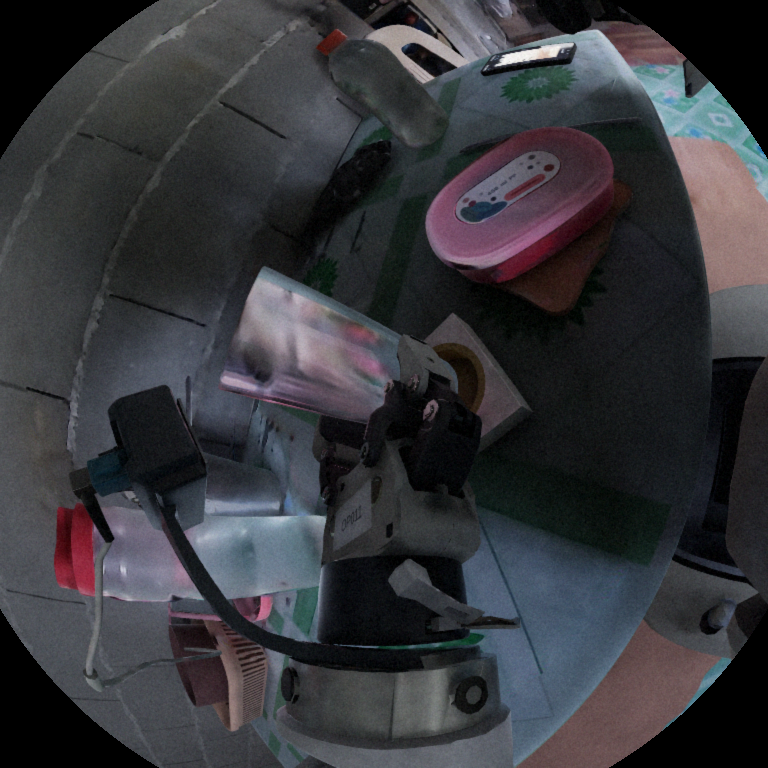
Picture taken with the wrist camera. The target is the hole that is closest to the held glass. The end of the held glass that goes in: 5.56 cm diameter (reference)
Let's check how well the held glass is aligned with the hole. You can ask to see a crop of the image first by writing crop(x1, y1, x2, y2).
crop(120, 250, 550, 680)
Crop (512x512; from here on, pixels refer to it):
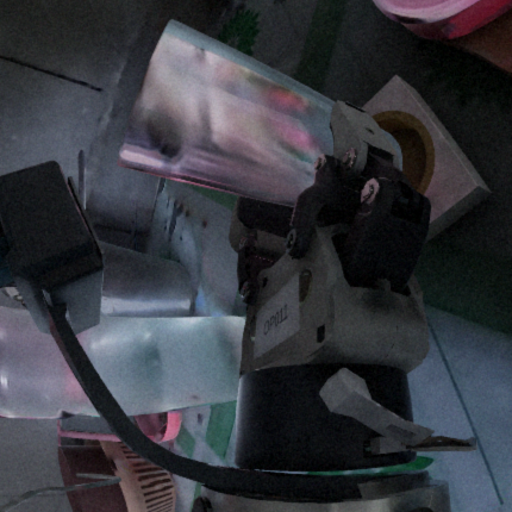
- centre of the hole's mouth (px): (383, 163)
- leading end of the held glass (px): (372, 175)
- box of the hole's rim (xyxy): [346, 118, 426, 210]
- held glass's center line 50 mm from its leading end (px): (298, 148)
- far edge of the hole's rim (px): (350, 151)
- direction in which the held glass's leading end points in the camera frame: [0.84, 0.30, 0.46]
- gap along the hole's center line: 12 mm
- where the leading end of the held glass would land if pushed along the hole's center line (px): (383, 179)
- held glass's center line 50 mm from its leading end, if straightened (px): (314, 156)

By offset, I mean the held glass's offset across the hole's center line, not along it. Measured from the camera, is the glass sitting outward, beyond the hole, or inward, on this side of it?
Inward

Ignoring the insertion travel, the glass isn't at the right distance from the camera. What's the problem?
It's too close to the camera.

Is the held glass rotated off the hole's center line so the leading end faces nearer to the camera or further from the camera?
nearer

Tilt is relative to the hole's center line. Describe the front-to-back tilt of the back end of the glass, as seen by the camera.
Leaning away from the camera

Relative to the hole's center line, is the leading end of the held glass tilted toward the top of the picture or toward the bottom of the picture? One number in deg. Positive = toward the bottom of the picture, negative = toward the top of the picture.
1
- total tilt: 18 deg
